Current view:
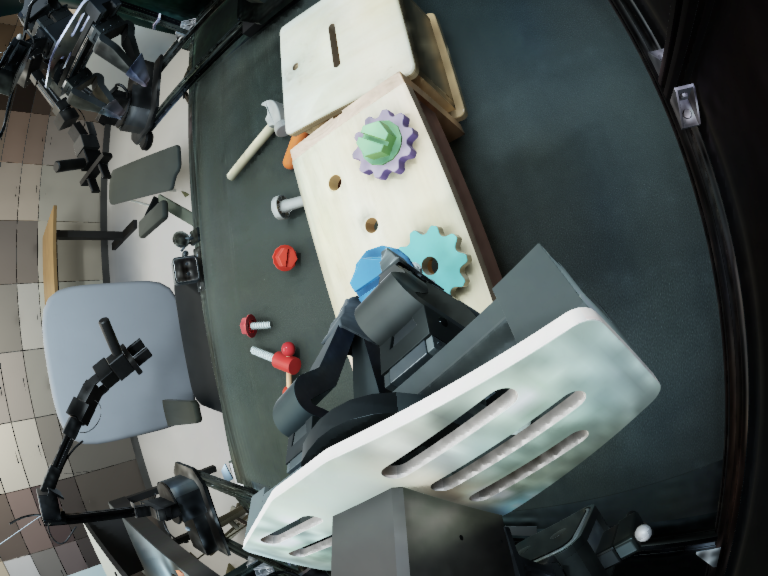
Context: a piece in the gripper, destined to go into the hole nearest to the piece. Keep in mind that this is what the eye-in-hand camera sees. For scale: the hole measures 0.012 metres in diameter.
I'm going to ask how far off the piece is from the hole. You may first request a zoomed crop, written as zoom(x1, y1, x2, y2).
zoom(360, 230, 460, 330)
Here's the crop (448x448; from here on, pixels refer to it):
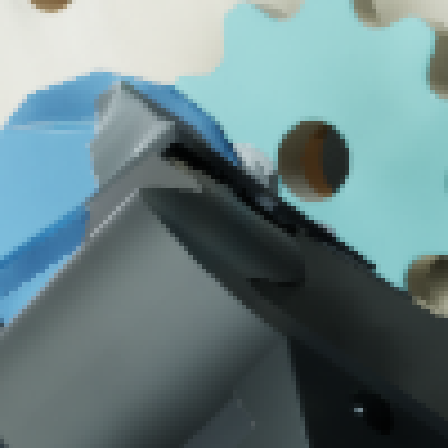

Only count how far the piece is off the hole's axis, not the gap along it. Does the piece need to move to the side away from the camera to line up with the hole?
No

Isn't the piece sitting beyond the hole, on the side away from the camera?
Yes

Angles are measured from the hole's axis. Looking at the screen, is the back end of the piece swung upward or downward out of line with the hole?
downward

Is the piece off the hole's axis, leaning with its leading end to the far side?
yes

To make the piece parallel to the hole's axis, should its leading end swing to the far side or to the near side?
near side

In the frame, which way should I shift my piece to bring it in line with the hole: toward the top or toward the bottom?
top

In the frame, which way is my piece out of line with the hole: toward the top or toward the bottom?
bottom
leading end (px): [243, 182]
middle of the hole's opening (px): [312, 160]
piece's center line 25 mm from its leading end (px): [175, 202]
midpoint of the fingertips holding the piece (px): [86, 226]
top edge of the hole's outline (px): [312, 119]
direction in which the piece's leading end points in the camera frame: [0.41, -0.14, 0.90]
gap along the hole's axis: 16.2 mm
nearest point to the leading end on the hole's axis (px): [262, 160]
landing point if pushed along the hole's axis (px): [295, 182]
